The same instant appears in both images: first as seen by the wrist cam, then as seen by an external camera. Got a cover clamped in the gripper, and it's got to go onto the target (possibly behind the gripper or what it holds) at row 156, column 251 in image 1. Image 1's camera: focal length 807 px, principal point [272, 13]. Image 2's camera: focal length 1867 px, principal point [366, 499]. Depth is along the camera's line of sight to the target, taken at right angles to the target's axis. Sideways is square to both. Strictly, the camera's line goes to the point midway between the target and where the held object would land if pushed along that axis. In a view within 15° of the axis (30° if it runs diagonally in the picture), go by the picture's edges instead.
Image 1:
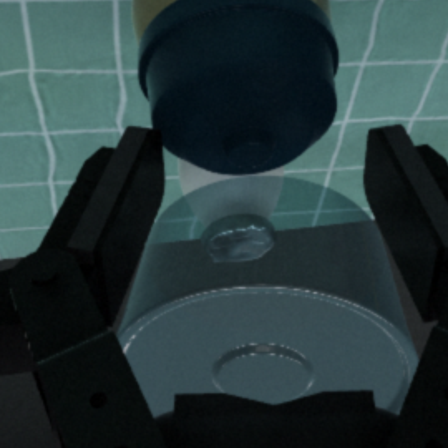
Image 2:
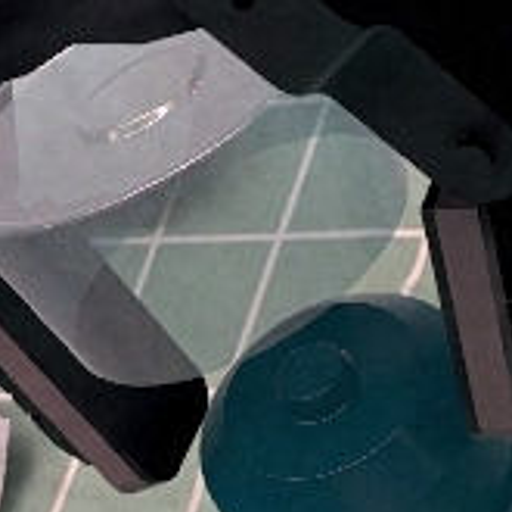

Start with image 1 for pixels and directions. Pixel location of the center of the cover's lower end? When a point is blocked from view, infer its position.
[265, 260]
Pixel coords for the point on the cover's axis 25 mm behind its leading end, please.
[263, 377]
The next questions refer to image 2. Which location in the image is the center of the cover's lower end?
[237, 254]
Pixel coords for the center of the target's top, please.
[309, 370]
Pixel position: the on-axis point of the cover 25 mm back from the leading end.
[139, 92]
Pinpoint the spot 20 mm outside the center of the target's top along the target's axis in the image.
[252, 279]
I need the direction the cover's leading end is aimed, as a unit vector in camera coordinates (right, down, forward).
[0.43, 0.69, 0.59]
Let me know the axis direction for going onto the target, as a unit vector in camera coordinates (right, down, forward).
[0.35, 0.52, 0.78]
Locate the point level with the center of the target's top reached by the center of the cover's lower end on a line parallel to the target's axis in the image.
[310, 368]
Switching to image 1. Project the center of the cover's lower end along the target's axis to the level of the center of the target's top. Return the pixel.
[251, 155]
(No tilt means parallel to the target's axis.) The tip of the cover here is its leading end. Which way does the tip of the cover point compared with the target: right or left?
Right
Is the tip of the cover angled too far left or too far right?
Too far right
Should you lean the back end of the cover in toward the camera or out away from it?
away
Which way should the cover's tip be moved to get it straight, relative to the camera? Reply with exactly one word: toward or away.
toward
